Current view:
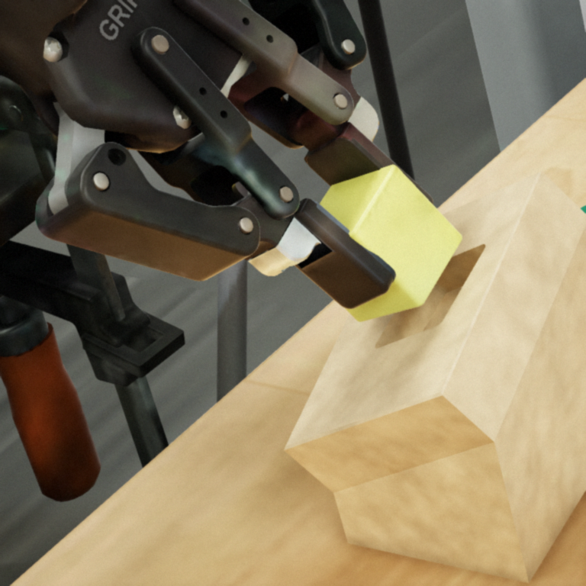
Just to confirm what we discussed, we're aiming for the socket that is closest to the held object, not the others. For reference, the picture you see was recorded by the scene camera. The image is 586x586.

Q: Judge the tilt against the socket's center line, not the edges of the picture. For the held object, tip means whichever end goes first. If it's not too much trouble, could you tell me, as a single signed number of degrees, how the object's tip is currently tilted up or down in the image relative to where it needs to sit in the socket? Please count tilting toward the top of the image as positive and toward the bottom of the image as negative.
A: -3°

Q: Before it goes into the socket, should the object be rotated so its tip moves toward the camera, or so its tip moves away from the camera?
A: It should be rotated so its tip moves toward the camera.

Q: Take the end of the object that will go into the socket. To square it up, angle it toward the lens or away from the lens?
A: Toward the lens
